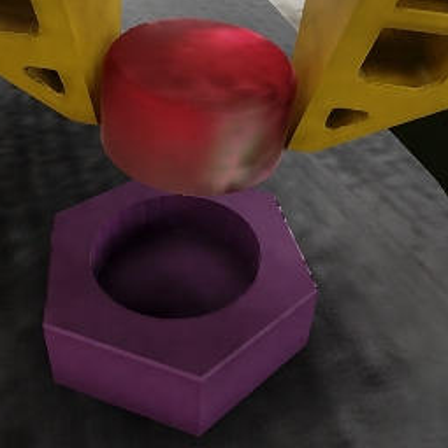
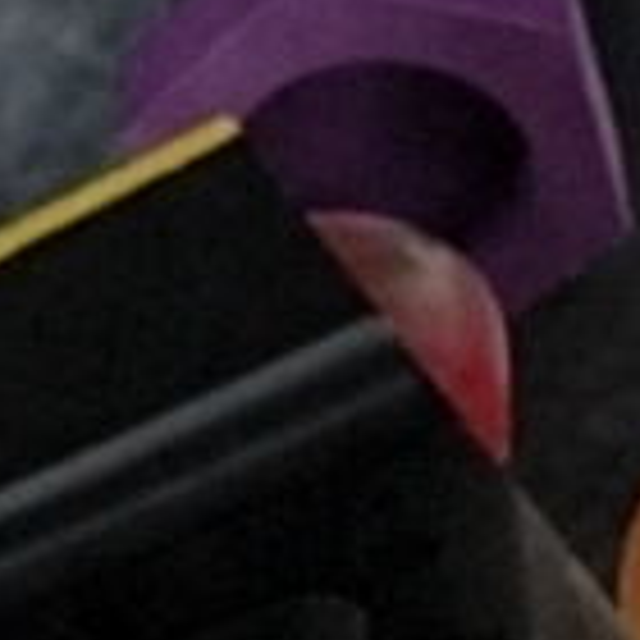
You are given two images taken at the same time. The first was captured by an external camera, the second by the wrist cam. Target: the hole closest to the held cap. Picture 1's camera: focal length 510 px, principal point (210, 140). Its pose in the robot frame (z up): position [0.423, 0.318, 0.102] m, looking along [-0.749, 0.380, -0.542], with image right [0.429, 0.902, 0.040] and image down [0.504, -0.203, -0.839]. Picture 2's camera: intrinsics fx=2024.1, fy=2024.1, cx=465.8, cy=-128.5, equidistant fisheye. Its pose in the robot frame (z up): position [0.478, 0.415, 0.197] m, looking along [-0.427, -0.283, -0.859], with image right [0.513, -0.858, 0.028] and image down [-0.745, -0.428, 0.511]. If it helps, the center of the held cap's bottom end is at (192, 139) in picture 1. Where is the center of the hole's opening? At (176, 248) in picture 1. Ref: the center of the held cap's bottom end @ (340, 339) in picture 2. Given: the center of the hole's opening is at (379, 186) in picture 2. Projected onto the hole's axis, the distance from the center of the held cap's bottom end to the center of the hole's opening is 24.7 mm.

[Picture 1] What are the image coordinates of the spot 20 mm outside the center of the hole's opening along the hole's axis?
(177, 168)

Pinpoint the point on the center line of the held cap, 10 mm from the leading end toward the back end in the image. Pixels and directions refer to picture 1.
(198, 92)

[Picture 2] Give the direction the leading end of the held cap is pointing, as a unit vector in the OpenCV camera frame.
[-0.03, -0.42, 0.91]

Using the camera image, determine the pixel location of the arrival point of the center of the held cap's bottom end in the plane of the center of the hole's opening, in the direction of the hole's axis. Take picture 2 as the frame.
(345, 181)

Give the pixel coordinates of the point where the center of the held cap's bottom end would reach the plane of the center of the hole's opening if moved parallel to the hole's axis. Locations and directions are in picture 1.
(190, 239)

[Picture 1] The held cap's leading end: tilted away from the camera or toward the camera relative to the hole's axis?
away

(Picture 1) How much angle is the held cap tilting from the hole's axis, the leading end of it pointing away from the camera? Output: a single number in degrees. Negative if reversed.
+3

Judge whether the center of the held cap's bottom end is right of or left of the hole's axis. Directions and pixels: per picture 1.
right

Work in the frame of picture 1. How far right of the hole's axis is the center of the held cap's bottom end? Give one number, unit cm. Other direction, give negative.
+0.27

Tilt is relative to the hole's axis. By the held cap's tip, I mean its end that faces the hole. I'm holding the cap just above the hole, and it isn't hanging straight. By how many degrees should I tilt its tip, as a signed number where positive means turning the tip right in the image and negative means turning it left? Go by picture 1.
5°

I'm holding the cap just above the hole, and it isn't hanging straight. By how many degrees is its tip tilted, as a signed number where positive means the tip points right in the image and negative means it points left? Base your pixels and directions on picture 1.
-5°

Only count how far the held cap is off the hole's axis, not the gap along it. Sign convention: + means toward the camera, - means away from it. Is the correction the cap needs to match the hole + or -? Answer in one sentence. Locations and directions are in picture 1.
The correction is +.

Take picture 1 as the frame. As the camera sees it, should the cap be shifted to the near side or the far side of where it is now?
the near side
